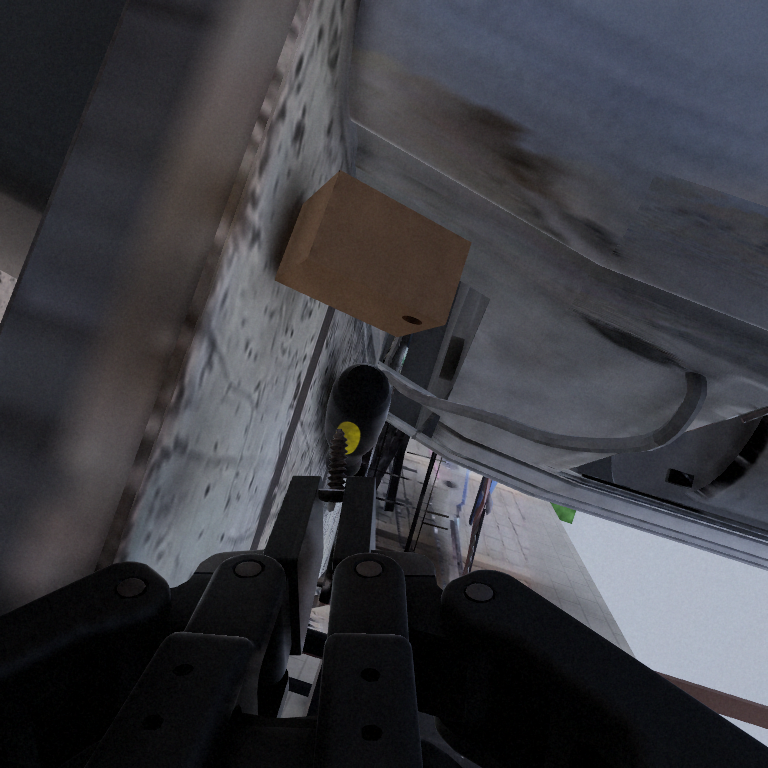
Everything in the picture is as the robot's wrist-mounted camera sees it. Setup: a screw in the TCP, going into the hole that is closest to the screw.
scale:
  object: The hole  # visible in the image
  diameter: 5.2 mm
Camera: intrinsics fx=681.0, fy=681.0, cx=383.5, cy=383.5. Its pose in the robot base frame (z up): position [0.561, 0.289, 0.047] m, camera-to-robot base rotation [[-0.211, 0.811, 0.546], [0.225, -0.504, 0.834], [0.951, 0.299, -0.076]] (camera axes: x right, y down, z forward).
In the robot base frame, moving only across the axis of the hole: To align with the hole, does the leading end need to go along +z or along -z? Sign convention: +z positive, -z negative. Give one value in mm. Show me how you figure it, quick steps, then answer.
Move right ≈ 8.2 mm, along [0.07, 0.07, 1.00]
Move to the far side ≈ 2.3 mm, along [0.70, 0.71, -0.09]
z: 8.2 × 1.0 + 2.3 × -0.09 = 8.0 mm
=> 8.0

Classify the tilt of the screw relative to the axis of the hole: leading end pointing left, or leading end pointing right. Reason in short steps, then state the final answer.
Leading end at [339, 428]
10 mm back along its center line: [336, 472]
If it were straight, that would be at [325, 470]
The difference has a component of 11.4 px right
At about 4.36 px/mm, that's 11.4 / 4.36 = 2.6 mm
Its rear end leans asin(2.6 / 10) = 15° that way, so its leading end points left
=> Left

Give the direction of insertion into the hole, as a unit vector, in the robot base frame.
[-0.71, 0.71, 0.00]

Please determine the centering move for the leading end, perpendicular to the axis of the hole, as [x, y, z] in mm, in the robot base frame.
[2.2, 2.2, 7.9]

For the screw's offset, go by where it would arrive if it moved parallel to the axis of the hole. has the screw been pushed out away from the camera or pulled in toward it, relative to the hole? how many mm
pulled in toward the camera, 2.3 mm

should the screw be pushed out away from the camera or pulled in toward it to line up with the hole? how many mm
pushed out away from the camera, 2.3 mm

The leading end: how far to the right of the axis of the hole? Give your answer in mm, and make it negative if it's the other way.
-8.2

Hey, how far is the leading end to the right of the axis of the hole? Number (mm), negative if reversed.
-8.2

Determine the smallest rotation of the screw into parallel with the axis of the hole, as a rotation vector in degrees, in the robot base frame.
[11, 11, -2]

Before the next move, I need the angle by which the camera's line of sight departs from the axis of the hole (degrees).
73

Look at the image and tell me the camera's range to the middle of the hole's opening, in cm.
16.8 cm

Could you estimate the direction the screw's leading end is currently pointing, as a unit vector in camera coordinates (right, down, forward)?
[0.05, -0.98, 0.18]

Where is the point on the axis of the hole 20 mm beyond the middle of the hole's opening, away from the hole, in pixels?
[387, 396]

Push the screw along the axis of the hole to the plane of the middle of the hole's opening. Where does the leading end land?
[381, 306]
